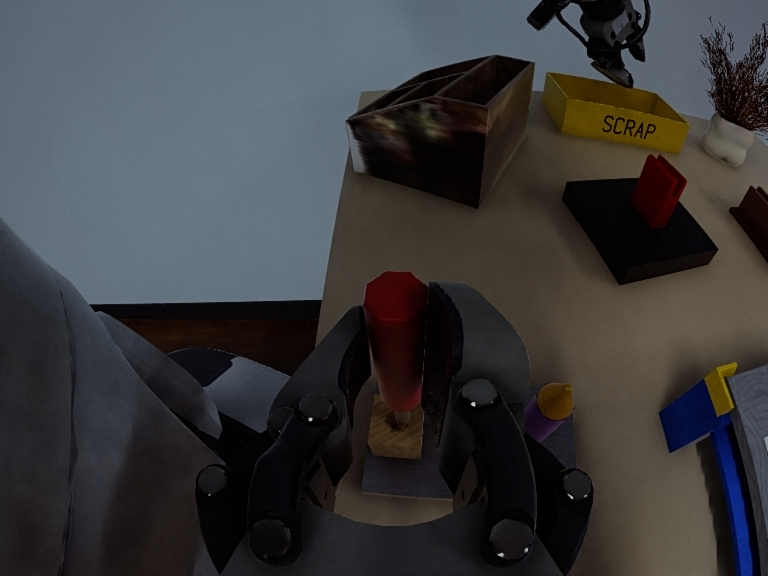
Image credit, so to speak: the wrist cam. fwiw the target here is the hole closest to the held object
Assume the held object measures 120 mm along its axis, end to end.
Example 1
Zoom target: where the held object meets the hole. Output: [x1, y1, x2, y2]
[350, 360, 450, 460]
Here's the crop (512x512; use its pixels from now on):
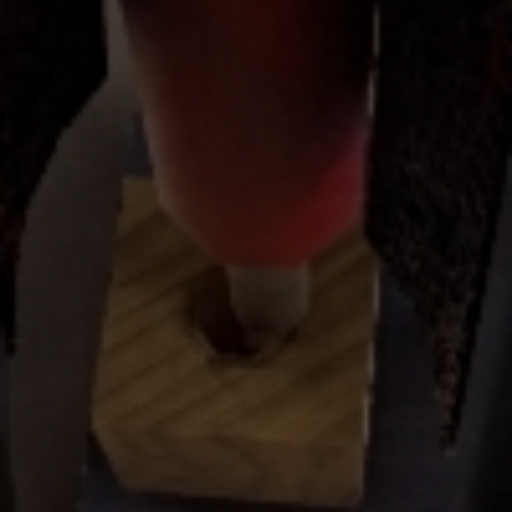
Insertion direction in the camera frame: [0.08, 0.62, 0.78]
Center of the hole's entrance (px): (239, 308)
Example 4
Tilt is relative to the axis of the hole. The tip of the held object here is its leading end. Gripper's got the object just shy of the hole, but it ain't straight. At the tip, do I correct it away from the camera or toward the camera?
Toward
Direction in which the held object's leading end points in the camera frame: [0.06, 0.60, 0.80]
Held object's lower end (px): (270, 300)
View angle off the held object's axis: 17°
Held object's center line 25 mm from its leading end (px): (266, 229)
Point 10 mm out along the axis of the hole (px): (234, 280)
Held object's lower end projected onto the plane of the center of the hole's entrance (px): (270, 304)
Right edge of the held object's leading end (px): (308, 295)
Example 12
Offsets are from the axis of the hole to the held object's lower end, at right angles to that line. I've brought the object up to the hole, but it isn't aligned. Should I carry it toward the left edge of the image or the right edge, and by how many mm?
The left edge, 3 mm
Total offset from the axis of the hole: 3 mm
